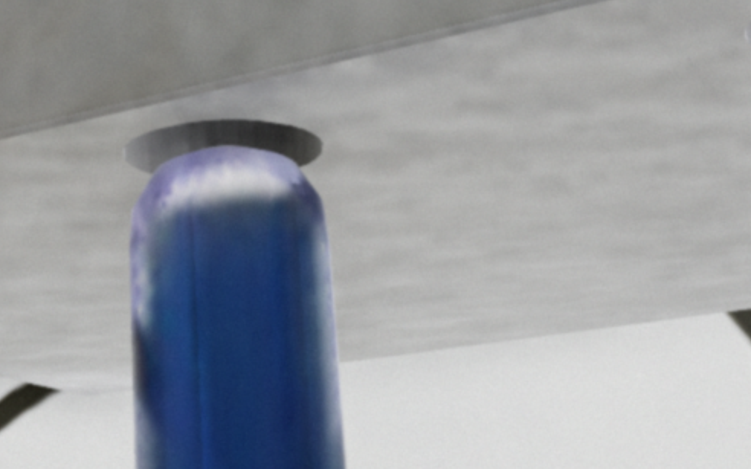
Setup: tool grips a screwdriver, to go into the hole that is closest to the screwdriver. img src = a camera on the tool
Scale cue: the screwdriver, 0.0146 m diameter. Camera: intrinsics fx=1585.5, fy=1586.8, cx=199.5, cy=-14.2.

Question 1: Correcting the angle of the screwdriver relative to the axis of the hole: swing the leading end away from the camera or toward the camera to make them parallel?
Toward
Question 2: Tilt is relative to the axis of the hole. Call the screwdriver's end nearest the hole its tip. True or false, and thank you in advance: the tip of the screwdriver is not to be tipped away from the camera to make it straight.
True
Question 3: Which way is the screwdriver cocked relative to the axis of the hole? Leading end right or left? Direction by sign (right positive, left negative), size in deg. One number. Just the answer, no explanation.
-1
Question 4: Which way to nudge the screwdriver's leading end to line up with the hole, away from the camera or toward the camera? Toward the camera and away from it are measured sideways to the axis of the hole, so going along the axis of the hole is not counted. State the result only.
Away
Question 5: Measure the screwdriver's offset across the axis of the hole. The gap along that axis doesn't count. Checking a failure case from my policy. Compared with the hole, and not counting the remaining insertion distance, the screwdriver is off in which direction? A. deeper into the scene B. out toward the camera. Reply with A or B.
B
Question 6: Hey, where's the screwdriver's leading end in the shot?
(225, 160)
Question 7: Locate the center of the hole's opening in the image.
(223, 151)
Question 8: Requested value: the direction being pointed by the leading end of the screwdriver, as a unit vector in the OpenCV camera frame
[-0.04, -0.89, 0.46]
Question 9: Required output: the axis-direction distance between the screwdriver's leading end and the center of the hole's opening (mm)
3.5 mm
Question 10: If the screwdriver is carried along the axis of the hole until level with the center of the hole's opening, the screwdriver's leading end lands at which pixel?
(223, 115)
